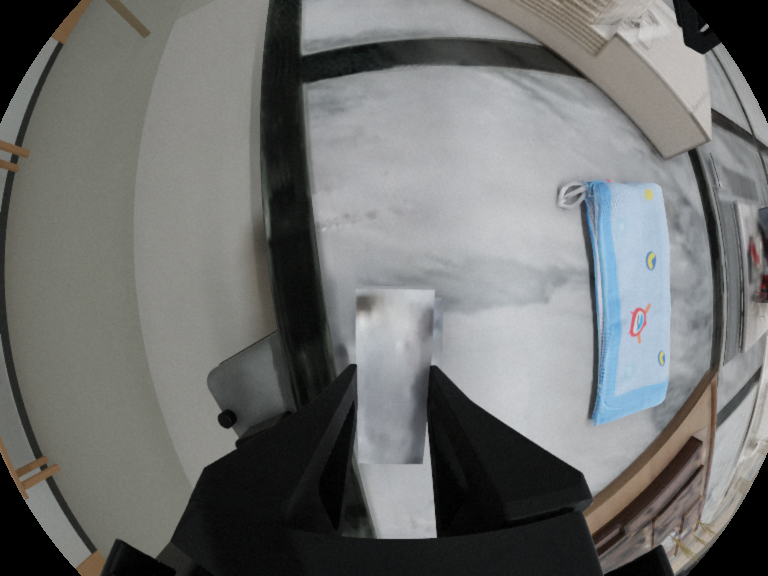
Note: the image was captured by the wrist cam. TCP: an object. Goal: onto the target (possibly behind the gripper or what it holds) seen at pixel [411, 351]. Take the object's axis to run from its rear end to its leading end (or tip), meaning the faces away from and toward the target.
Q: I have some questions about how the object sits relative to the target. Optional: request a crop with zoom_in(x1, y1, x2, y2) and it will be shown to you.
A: zoom_in(220, 200, 490, 470)
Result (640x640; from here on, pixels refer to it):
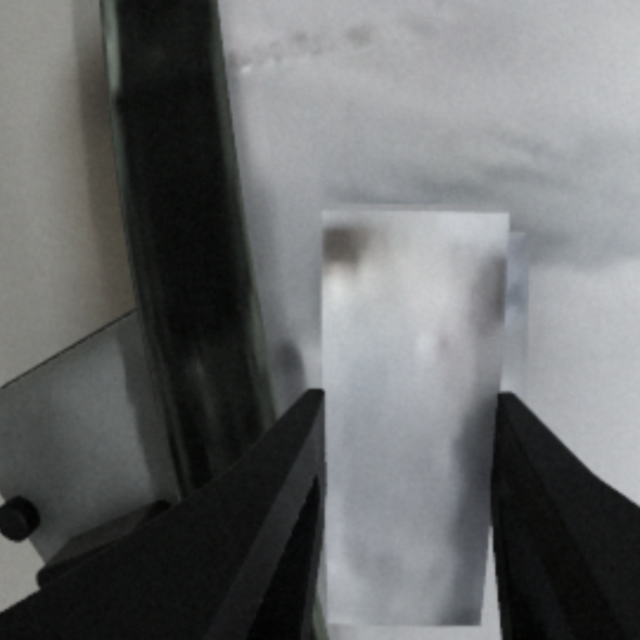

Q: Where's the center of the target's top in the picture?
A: (454, 360)

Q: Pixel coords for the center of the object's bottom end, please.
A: (409, 420)

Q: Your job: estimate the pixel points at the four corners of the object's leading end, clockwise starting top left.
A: (329, 202), (499, 205), (475, 591), (333, 588)

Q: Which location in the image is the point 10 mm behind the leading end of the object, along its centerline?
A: (410, 444)

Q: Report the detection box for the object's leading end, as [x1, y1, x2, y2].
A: [329, 202, 499, 591]

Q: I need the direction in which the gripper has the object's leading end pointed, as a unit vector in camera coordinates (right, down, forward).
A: [0.02, -0.10, 0.99]

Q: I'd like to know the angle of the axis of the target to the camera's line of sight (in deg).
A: 14°

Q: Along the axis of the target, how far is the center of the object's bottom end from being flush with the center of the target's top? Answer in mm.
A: Unclear when looking along the axis: roughly 75 to 97 mm. A look from the side would help.

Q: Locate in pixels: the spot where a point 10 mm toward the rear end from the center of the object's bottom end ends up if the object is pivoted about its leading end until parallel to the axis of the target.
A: (410, 439)

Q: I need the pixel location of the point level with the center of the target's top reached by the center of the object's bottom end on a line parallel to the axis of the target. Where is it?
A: (407, 331)

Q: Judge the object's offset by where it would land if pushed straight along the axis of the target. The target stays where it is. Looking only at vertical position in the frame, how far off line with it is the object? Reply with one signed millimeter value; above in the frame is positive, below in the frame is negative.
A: +9 mm

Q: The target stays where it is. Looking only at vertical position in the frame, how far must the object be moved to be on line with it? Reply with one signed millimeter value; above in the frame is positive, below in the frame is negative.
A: -9 mm

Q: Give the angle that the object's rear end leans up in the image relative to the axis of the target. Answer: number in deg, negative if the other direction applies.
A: -5

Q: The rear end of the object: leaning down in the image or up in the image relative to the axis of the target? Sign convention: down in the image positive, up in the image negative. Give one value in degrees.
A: +5

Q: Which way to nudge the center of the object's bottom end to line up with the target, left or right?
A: Right

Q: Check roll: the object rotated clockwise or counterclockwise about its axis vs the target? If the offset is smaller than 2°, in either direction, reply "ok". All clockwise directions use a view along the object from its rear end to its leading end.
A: ok

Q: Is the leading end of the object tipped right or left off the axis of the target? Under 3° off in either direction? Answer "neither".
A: neither

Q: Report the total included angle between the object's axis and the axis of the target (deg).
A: 5°
